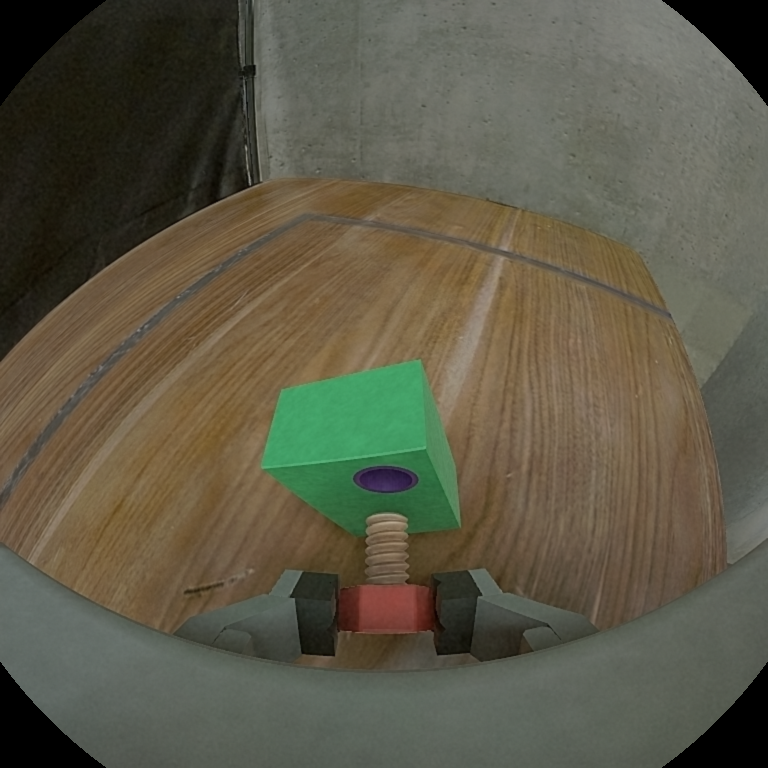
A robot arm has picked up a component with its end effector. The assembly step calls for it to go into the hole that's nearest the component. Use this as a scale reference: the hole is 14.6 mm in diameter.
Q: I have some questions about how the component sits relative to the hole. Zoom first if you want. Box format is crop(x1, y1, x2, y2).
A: crop(250, 460, 490, 700)
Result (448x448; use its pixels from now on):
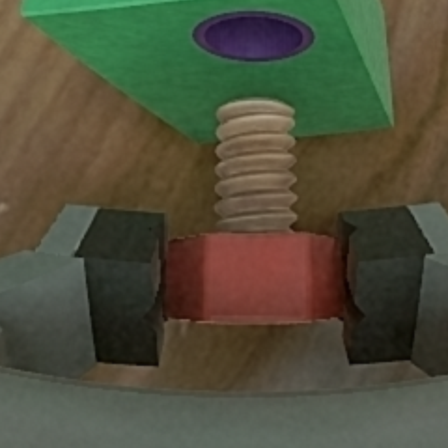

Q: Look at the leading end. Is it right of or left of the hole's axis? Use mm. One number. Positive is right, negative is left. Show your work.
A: Leading end at [255, 107], hole at [253, 38]
Gap along the axis ≈ 7.4 mm
Pushed straight in, it lands at [256, 64]
Its miss has a component of 3.5 px right
Scale that way ≈ 6.48 px/mm
Offset = 3.5 / 6.48 = 0.5 mm
Final answer: 0.5

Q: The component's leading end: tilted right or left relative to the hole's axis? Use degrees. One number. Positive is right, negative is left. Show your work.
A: Leading end at [255, 107]
30 mm back along its center line: [256, 297]
If it were straight, that would be at [250, 297]
The difference has a component of 5.7 px right
At about 7.18 px/mm, that's 5.7 / 7.18 = 0.8 mm
Its tail end leans asin(0.8 / 30) = 2° that way, so its leading end points left
Final answer: -2

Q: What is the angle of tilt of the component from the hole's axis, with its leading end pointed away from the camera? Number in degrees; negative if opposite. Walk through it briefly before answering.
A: If it were straight, the component would be seen about 72° from end-on
It's seen about 72° from end-on
Its tail end leans 72 - 72 = 0°
Final answer: 0

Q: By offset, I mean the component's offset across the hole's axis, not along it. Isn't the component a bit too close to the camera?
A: No

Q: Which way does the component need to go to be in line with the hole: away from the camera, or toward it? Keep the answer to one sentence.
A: It needs to go toward the camera.
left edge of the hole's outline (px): [204, 37]
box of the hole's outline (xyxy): [204, 16, 303, 57]
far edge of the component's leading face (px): [255, 118]
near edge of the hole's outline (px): [253, 16]
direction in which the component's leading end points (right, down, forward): [0.00, -0.75, 0.67]
